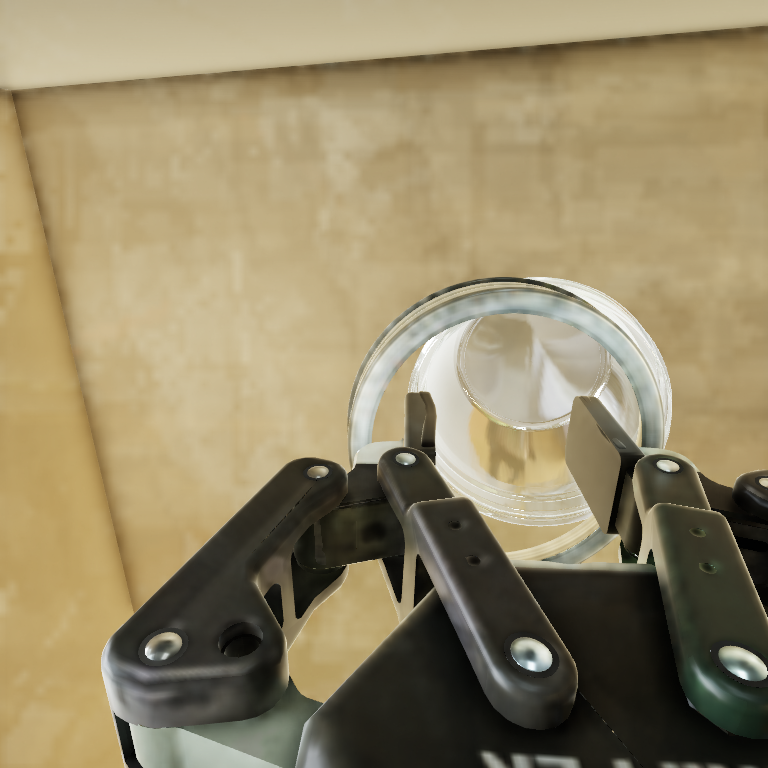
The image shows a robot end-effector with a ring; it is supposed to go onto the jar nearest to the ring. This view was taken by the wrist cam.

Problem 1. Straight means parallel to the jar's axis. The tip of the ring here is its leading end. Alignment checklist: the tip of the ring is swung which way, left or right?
left
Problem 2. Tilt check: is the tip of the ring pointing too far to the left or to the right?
left
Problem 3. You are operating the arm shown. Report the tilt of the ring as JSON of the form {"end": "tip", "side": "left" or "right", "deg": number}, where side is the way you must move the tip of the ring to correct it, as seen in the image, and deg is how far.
{"end": "tip", "side": "right", "deg": 12}
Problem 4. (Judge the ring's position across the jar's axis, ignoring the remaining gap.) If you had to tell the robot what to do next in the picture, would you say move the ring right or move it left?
I'd say move it right.
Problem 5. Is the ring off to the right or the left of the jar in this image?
The left
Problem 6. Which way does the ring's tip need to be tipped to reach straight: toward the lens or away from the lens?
Toward the lens, by 5°.
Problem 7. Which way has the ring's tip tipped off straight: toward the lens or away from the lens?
Away from the lens, by 5°.
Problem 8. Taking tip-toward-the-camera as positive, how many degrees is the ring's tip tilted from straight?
-5 degrees
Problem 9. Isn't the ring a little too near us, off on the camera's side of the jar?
Yes
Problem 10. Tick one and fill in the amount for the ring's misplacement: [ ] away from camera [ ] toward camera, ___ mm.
Toward camera, 5 mm
